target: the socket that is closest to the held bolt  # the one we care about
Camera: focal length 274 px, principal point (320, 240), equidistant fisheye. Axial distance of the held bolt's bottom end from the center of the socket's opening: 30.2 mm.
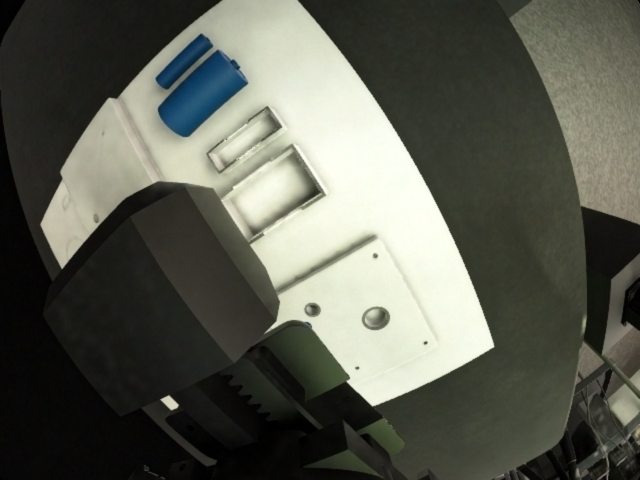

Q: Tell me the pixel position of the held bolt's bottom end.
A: (305, 326)

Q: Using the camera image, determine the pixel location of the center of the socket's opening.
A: (312, 309)

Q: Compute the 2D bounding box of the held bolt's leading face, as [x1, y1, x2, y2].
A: [299, 321, 311, 331]

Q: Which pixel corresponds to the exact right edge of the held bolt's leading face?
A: (311, 328)

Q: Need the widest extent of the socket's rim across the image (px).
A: 12 px

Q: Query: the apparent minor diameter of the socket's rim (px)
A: 10 px

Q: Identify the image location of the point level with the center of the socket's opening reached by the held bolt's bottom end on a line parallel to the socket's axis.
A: (310, 304)

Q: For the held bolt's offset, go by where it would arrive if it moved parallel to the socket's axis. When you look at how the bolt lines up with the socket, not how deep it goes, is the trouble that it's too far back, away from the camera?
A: No

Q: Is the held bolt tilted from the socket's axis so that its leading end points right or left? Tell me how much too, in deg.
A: Can't tell exactly from this view: probably between 23 deg left and 20 deg right. I'd look again from closer, or from another side.

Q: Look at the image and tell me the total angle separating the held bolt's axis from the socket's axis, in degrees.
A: 2 deg
